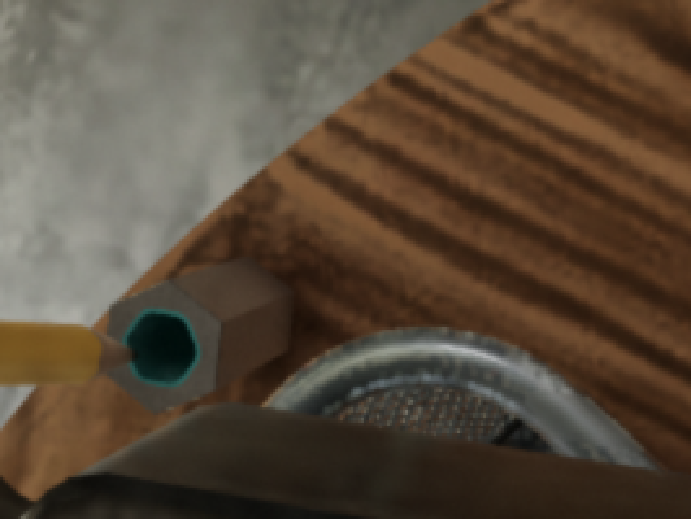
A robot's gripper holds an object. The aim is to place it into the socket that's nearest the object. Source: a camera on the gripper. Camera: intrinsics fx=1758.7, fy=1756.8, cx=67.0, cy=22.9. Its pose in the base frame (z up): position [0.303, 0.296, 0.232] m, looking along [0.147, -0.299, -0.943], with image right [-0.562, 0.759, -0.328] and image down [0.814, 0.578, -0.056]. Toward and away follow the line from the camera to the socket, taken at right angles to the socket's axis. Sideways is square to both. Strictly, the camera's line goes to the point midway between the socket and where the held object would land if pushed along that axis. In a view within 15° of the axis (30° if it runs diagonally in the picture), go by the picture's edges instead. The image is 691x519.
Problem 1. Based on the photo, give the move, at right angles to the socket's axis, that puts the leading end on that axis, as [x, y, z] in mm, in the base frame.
[-2.0, 1.6, 0.0]
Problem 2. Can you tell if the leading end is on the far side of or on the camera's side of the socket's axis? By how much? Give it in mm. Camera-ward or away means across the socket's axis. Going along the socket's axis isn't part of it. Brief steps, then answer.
Leading end at (135, 355), socket at (161, 347)
Gap along the axis ≈ 3.4 mm
Pushed straight in, it lands at (143, 352)
Its miss has a component of 18.5 px away from the camera
Scale that way ≈ 7.32 px/mm
Offset = 18.5 / 7.32 = 2.5 mm
Answer: Far side, 2.5 mm
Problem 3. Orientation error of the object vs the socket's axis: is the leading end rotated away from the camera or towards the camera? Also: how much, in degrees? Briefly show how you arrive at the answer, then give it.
Leading end at (135, 355)
30 mm back along its center line: (25, 353)
If it were straight, that would be at (57, 387)
The difference has a component of 18.2 px away from the camera
At about 8.27 px/mm, that's 18.2 / 8.27 = 2.2 mm
Its rear end leans asin(2.2 / 30) = 4° that way, so its leading end points towards the camera
Answer: Towards, 4°
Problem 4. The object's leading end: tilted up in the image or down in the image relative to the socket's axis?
Down
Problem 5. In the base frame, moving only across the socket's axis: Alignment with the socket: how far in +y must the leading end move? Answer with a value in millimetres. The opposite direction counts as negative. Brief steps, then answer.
Move down in the image ≈ 0.4 mm, along [0.49, 0.87, 0.00]
Move away from the camera ≈ -2.5 mm, along [0.87, -0.49, 0.00]
y: 0.4 × 0.87 + -2.5 × -0.49 = 1.6 mm
Answer: 1.6
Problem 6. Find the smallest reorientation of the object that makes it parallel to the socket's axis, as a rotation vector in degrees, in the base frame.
[-10, 1, 0]
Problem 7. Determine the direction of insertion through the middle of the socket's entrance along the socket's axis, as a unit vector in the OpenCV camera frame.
[0.33, 0.06, 0.94]
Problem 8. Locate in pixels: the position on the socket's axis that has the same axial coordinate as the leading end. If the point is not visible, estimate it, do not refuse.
(153, 350)
